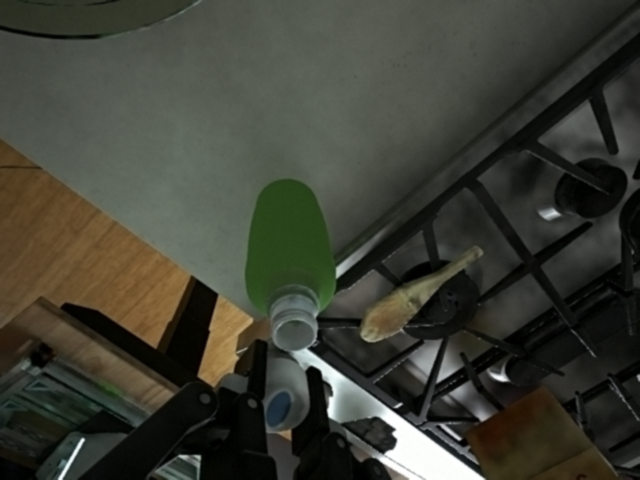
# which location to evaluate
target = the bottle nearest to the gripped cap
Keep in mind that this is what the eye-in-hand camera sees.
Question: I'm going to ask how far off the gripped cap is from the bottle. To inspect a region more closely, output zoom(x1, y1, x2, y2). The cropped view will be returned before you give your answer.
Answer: zoom(170, 280, 350, 460)
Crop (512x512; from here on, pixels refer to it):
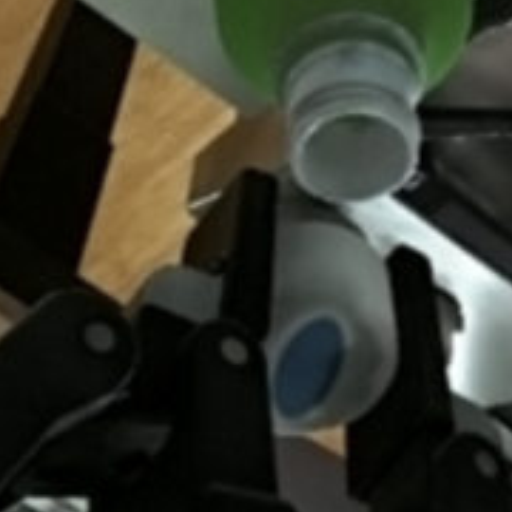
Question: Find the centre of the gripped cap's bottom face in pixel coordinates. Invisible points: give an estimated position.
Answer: (304, 292)
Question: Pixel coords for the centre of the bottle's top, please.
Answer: (354, 157)
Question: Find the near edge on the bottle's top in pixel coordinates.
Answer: (354, 106)
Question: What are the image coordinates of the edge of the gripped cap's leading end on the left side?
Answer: (218, 300)
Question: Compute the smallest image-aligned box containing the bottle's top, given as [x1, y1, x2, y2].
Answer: [289, 106, 418, 205]
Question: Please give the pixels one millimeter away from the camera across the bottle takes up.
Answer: 3.8
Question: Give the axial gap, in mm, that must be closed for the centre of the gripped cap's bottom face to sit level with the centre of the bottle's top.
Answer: 26.4 mm
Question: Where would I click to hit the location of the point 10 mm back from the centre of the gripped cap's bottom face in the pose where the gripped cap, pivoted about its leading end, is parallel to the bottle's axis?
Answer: (304, 341)
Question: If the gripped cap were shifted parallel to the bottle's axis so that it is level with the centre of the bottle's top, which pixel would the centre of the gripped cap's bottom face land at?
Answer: (306, 183)
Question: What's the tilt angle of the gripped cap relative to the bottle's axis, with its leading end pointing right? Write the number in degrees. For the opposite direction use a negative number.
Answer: -3
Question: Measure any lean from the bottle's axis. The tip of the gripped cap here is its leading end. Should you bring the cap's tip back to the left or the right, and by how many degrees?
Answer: The right, 3°
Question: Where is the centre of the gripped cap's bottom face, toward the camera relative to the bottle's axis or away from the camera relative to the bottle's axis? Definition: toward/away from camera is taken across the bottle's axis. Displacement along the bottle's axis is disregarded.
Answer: Away
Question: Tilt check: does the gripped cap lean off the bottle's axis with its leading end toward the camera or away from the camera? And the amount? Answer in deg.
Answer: 8° away
